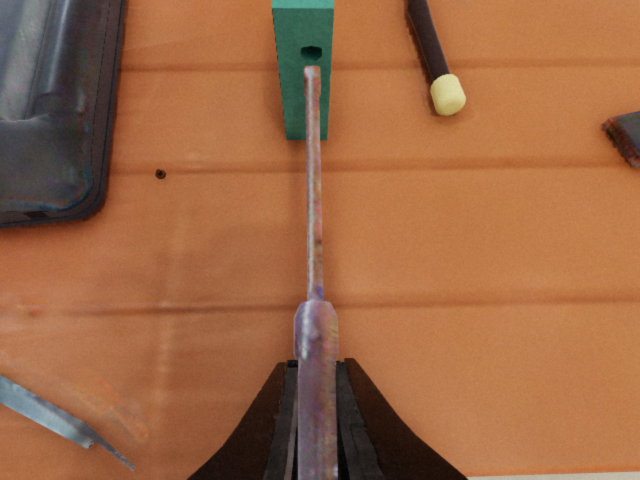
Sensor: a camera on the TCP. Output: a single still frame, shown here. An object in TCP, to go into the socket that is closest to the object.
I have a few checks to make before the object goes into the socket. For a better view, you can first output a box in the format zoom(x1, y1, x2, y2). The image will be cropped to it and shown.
zoom(240, 0, 390, 150)
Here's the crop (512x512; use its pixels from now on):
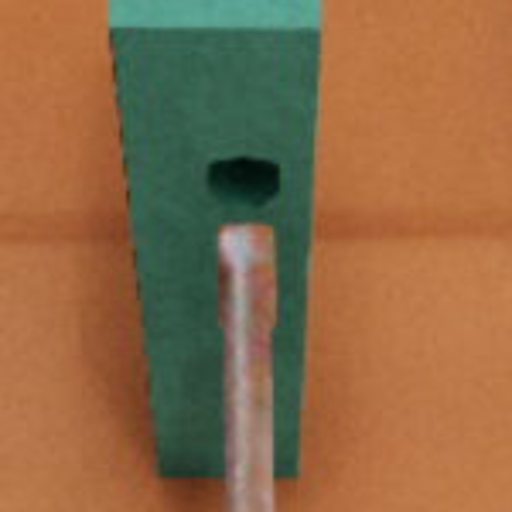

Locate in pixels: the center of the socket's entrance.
(243,184)

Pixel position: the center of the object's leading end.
(245,230)

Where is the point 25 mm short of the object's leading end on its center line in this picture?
(249,475)

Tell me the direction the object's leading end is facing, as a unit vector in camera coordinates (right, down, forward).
[-0.02, -0.97, 0.24]

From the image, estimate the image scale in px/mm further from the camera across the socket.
8.9

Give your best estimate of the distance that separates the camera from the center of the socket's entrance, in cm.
13.4 cm

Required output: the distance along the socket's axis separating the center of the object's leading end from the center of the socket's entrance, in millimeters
8 mm

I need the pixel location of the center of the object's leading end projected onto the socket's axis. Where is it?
(243,244)

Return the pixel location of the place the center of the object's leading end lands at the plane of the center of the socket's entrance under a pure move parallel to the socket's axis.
(245,170)

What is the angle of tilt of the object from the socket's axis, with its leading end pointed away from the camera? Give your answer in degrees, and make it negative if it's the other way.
-8

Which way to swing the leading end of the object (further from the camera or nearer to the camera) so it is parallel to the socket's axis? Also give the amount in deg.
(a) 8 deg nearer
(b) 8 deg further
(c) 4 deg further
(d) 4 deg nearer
b

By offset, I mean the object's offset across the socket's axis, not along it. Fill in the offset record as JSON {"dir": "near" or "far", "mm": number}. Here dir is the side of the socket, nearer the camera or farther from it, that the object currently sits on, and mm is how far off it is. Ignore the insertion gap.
{"dir": "near", "mm": 2}

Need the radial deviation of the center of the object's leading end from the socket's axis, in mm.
2 mm
